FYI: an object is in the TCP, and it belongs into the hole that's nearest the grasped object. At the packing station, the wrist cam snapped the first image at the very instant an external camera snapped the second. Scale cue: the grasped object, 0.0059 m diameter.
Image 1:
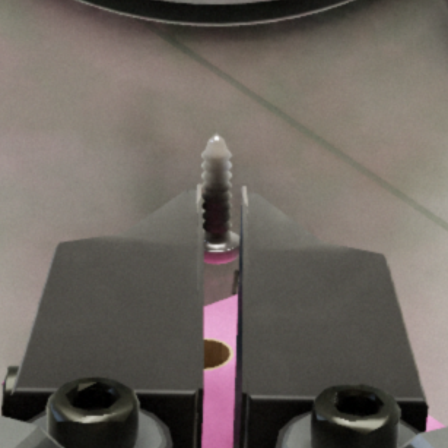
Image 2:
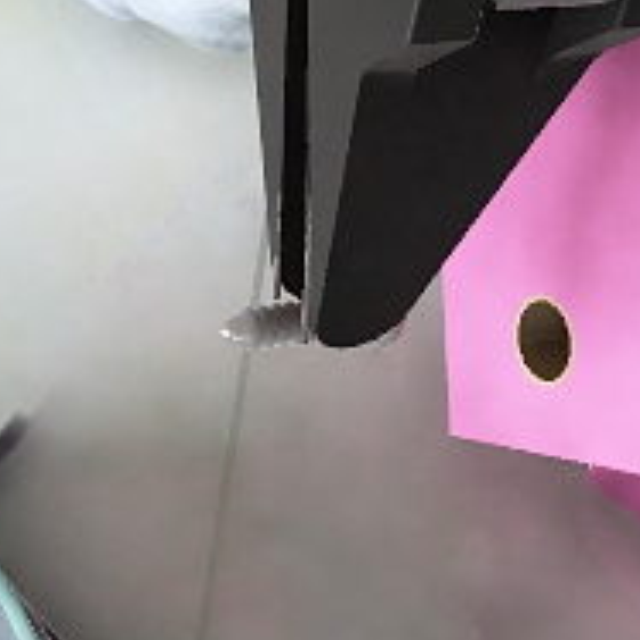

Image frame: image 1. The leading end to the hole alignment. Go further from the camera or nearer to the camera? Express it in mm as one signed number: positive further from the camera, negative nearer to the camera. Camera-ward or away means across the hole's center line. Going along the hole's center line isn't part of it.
4.1
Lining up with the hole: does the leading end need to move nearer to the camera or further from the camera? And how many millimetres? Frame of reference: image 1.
4.1 mm further
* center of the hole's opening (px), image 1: (202, 354)
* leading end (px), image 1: (217, 256)
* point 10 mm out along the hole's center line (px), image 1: (201, 283)
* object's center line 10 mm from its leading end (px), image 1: (216, 178)
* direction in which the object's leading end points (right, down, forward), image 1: [-0.03, 0.93, 0.38]
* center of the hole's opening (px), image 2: (543, 340)
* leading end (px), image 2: (391, 309)
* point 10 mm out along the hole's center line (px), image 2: (447, 356)
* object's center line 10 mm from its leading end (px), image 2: (281, 324)
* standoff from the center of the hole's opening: 15.7 mm
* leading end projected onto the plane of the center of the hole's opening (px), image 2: (546, 287)
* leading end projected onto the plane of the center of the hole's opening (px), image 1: (219, 371)
